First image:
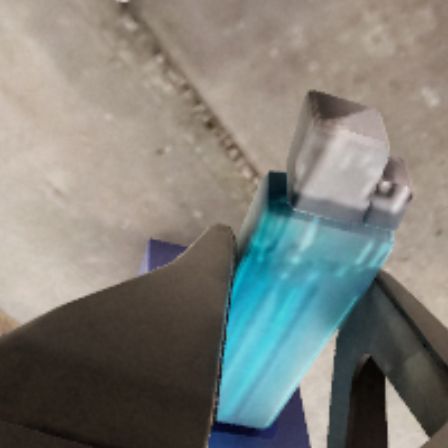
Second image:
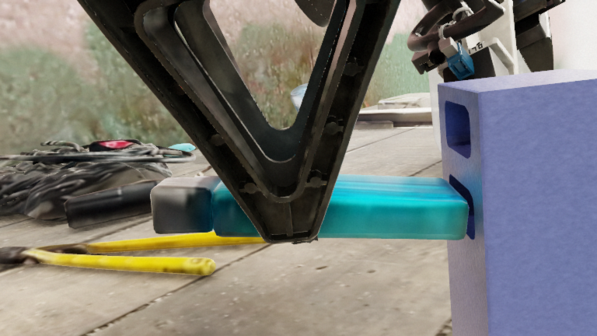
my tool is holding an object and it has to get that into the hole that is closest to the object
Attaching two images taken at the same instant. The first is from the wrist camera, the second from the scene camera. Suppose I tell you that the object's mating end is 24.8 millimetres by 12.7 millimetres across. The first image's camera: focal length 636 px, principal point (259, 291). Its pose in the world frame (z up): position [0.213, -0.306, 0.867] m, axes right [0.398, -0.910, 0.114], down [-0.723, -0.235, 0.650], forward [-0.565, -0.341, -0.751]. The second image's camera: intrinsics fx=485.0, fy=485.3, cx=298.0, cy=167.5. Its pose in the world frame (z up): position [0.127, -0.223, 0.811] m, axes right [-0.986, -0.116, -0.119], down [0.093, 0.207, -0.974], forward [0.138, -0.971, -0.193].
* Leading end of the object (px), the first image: (222, 406)
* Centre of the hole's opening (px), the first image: (227, 410)
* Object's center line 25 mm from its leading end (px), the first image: (252, 344)
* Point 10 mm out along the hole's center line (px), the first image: (241, 383)
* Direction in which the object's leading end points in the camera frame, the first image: [-0.30, 0.65, 0.70]
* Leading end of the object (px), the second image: (458, 208)
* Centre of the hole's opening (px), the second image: (460, 205)
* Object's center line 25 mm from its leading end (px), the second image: (367, 207)
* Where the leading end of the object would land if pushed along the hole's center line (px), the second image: (462, 207)
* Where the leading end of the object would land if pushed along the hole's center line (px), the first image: (220, 408)

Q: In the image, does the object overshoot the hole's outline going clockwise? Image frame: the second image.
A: Yes.

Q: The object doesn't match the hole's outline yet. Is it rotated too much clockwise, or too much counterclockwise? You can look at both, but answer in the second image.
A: It's rotated too much clockwise.

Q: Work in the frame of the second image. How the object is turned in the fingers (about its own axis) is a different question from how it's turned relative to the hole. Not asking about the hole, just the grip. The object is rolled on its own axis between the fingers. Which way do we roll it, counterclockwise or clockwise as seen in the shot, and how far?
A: Clockwise, 9°

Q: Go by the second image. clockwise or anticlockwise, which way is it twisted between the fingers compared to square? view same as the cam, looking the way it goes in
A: anticlockwise

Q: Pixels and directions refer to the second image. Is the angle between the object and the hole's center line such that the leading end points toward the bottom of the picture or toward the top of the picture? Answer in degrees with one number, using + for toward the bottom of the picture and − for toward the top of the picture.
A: 6

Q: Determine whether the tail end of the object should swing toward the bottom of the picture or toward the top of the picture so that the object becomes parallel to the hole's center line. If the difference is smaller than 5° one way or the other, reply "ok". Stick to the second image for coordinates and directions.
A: Down

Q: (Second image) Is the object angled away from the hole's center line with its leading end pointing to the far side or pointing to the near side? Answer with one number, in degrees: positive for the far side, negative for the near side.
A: 6

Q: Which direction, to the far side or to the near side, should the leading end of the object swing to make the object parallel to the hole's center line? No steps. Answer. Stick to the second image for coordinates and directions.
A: Near side

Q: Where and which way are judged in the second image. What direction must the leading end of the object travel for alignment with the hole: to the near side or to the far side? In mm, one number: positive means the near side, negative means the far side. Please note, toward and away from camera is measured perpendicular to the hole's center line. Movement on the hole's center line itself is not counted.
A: -2

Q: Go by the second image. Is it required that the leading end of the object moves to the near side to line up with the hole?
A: No

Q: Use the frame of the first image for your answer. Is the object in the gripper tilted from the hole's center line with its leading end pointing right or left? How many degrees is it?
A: 0°
